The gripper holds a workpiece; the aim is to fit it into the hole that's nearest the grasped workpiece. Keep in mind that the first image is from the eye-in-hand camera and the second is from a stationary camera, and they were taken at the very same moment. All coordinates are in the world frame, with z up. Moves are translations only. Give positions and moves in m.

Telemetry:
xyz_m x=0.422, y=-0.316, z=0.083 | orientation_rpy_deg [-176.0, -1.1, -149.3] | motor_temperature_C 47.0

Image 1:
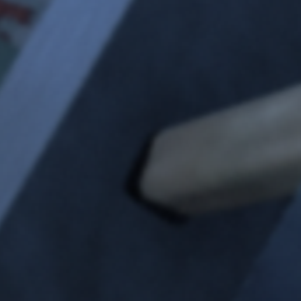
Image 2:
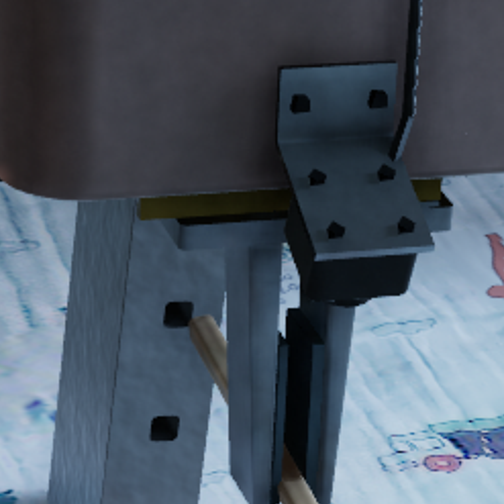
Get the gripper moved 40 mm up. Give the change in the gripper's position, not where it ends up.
x=0.000, y=0.000, z=0.040

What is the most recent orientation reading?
[-176.0, -1.1, -149.3]
